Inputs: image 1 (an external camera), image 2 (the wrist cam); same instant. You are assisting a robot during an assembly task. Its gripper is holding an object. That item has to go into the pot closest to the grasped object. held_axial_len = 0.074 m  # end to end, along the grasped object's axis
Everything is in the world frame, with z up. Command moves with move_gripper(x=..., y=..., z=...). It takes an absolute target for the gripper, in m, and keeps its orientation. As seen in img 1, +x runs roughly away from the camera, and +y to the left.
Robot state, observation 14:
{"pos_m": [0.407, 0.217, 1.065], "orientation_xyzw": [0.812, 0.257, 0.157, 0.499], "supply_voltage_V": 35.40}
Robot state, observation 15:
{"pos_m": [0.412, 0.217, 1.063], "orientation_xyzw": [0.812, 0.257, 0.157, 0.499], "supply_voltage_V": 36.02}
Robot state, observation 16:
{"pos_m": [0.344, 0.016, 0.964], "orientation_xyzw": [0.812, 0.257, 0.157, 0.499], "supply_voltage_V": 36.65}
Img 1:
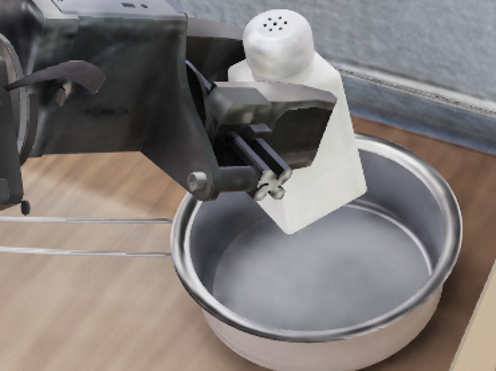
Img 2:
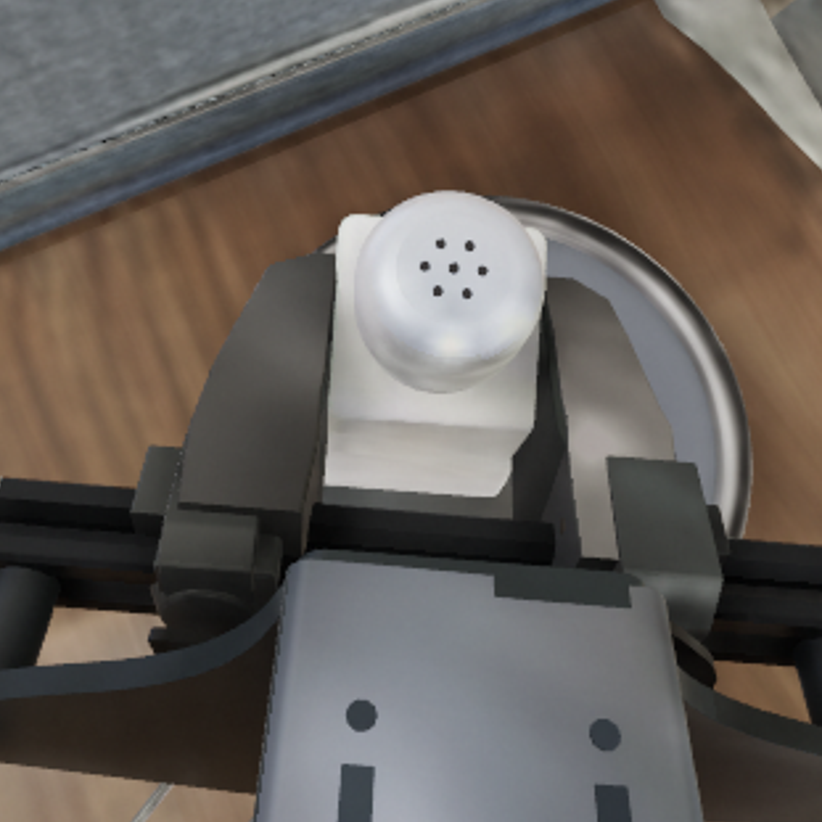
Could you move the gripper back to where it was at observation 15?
move_gripper(x=0.412, y=0.217, z=1.063)
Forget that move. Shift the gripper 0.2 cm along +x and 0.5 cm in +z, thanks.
move_gripper(x=0.346, y=0.016, z=0.969)
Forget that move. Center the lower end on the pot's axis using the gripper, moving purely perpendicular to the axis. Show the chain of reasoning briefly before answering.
Now at [0.344, 0.016, 0.964]
Move by [-0.015, -0.005, 0.000]
x: 0.344 - 0.015 = 0.329
y: 0.016 - 0.005 = 0.011
z: 0.964 + 0.000 = 0.964
=> move_gripper(x=0.329, y=0.011, z=0.964)
